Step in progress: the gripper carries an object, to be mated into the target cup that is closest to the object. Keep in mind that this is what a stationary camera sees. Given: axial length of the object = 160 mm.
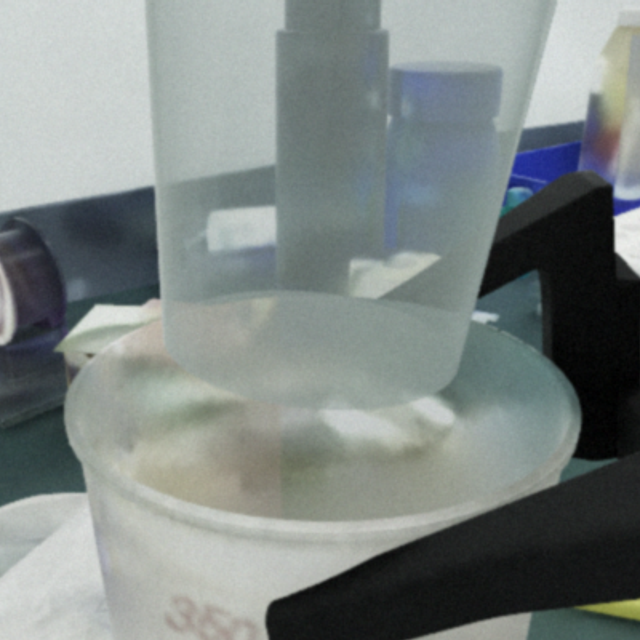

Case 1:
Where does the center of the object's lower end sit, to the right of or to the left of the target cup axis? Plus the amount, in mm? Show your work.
Lower end at (311, 341), target cup at (321, 381)
Gap along the axis ≈ 5.8 mm
Pushed straight in, it lands at (311, 370)
Its miss has a component of 9.9 px to the left
Scale that way ≈ 5.62 px/mm
Offset = 9.9 / 5.62 = 1.8 mm
Final answer: 1.8 mm left
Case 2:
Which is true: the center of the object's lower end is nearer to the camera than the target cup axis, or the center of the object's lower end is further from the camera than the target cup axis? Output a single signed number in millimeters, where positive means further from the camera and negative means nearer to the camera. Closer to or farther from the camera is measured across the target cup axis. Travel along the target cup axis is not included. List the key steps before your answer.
Lower end at (311, 341), target cup at (321, 381)
Gap along the axis ≈ 5.8 mm
Pushed straight in, it lands at (311, 370)
Its miss has a component of 10.7 px further from the camera
Scale that way ≈ 2.48 px/mm
Offset = 10.7 / 2.48 = 4.3 mm
Final answer: +4.3
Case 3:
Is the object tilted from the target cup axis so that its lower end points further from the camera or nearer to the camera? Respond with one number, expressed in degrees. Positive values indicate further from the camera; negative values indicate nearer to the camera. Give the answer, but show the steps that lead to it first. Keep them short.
If it were straight, the object would be seen about 66° from end-on
It's seen about 67° from end-on
Its top leans 67 - 66 = 1° further from the camera, so its lower end points nearer to the camera
Final answer: -1
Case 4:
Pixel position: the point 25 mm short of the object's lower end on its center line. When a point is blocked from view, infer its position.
(326, 201)
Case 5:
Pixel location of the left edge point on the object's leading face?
(164, 327)
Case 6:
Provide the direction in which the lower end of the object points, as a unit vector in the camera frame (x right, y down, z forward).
[-0.09, 0.90, 0.44]
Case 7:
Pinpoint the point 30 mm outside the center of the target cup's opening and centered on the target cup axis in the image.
(322, 213)
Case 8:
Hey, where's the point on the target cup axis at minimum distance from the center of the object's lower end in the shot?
(321, 351)
